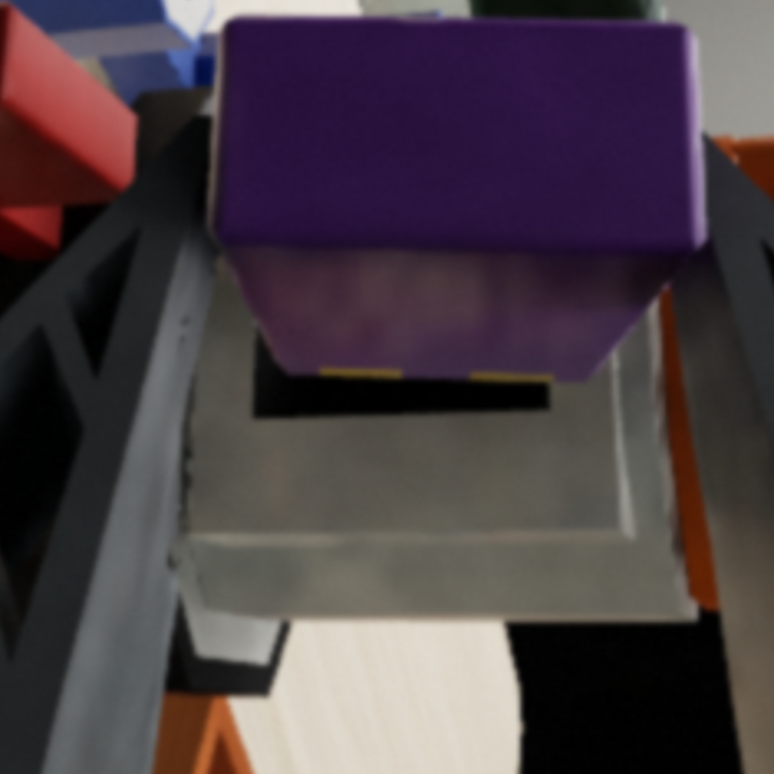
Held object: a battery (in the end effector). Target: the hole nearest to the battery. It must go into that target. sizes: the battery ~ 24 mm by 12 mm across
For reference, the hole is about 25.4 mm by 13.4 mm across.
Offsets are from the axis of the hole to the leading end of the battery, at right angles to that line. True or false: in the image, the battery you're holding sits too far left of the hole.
False
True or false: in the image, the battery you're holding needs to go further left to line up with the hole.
True
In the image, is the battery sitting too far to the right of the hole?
Yes
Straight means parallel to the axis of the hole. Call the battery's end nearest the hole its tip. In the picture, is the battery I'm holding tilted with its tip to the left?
Yes
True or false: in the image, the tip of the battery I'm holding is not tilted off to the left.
False
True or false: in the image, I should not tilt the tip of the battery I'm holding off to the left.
True
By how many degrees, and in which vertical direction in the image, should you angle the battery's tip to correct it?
3.5° down
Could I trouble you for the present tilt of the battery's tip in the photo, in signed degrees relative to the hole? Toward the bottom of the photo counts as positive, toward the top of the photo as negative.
-3.5°
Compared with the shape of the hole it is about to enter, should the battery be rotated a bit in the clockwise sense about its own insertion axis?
No
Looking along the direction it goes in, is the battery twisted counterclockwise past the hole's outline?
No.
